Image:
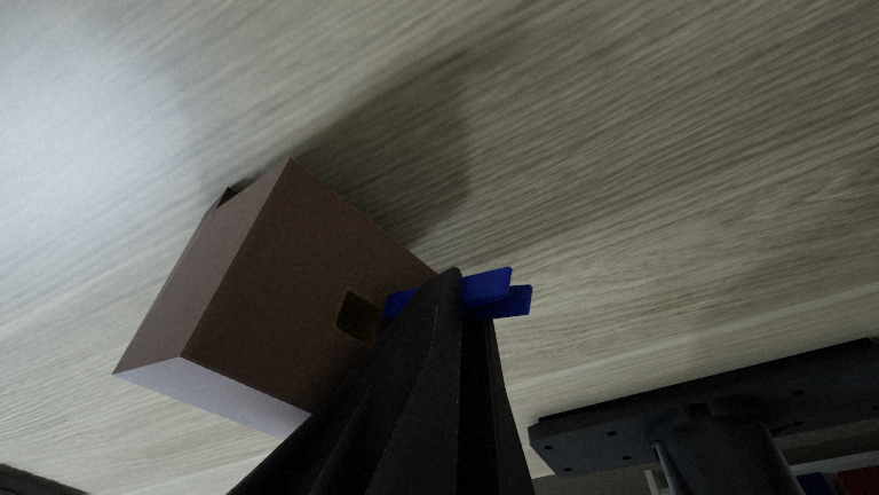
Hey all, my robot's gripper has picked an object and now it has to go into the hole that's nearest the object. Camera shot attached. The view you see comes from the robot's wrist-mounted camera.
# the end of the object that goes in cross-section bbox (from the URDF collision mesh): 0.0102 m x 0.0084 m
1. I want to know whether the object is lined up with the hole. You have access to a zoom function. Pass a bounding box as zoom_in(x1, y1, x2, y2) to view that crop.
zoom_in(290, 190, 510, 410)
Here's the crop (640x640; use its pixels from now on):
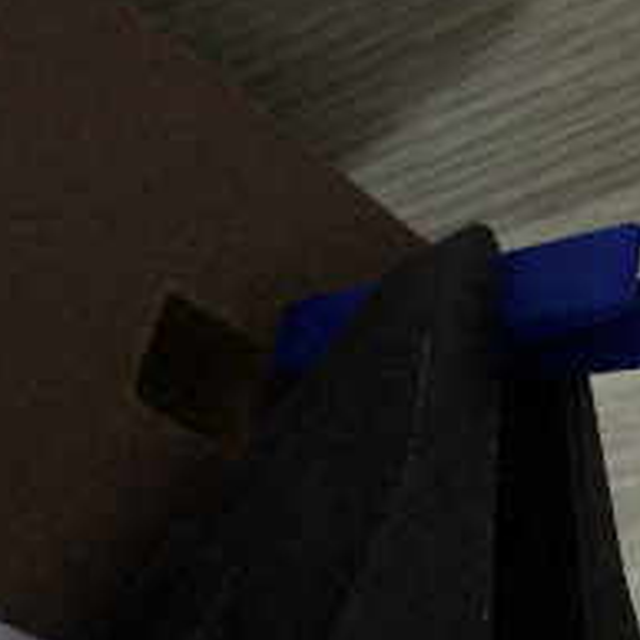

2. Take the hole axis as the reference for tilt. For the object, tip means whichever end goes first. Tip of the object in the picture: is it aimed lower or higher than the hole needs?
higher

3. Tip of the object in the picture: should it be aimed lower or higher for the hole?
lower

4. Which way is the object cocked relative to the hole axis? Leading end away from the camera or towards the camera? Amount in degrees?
away, 2 degrees

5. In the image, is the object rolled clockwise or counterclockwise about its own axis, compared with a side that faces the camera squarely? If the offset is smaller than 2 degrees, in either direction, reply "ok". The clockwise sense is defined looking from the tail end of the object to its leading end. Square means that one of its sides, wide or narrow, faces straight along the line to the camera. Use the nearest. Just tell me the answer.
clockwise

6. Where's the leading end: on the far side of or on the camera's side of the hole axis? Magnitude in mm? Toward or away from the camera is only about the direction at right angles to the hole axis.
far side, 11 mm

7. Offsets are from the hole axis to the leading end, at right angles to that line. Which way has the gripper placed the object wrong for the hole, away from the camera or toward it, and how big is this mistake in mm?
Away from the camera, 11 mm.

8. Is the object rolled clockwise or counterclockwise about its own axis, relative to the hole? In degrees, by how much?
0 degrees

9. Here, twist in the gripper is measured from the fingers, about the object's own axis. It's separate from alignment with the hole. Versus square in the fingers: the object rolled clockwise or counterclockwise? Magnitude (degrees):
counterclockwise, 1 degree

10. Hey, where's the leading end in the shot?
(305, 356)

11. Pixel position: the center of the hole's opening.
(203, 372)

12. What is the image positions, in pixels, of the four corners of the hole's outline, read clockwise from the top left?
(170, 285), (269, 351), (236, 458), (130, 395)

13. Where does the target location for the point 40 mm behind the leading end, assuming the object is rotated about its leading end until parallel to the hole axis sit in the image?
(622, 279)
